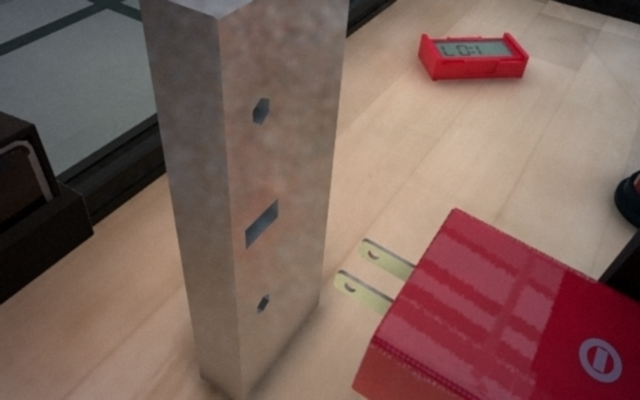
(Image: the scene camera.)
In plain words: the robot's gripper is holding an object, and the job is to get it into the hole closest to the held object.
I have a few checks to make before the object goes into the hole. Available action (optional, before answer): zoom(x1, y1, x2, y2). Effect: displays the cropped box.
zoom(210, 30, 580, 400)
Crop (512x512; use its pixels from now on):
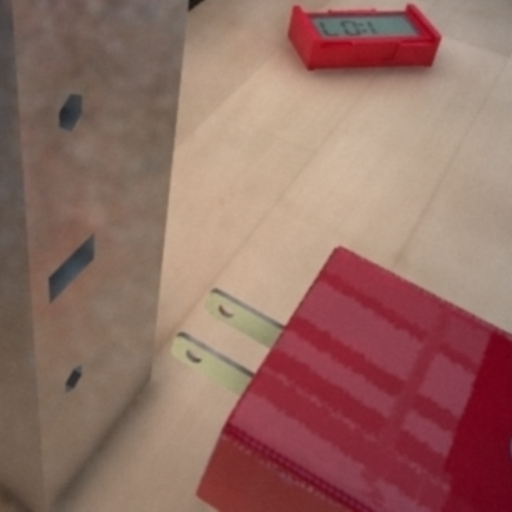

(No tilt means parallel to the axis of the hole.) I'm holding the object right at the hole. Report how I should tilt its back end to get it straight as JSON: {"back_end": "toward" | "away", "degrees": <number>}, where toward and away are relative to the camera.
{"back_end": "toward", "degrees": 4.8}

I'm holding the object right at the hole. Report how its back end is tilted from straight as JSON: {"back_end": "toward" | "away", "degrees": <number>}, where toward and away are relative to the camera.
{"back_end": "away", "degrees": 4.8}

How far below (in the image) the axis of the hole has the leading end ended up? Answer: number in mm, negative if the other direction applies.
-1

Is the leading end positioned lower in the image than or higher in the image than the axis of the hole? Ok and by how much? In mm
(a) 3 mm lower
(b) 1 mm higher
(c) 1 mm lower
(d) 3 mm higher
b

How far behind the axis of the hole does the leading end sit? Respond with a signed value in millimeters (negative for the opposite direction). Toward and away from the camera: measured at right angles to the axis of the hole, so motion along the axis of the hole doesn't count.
4

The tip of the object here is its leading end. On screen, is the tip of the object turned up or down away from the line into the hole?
up

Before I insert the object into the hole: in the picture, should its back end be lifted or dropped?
Lifted
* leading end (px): [191, 319]
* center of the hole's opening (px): [72, 267]
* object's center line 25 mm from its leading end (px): [314, 390]
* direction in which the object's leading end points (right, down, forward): [-0.84, -0.47, 0.27]
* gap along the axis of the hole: 24 mm
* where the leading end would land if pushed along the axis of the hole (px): [81, 265]
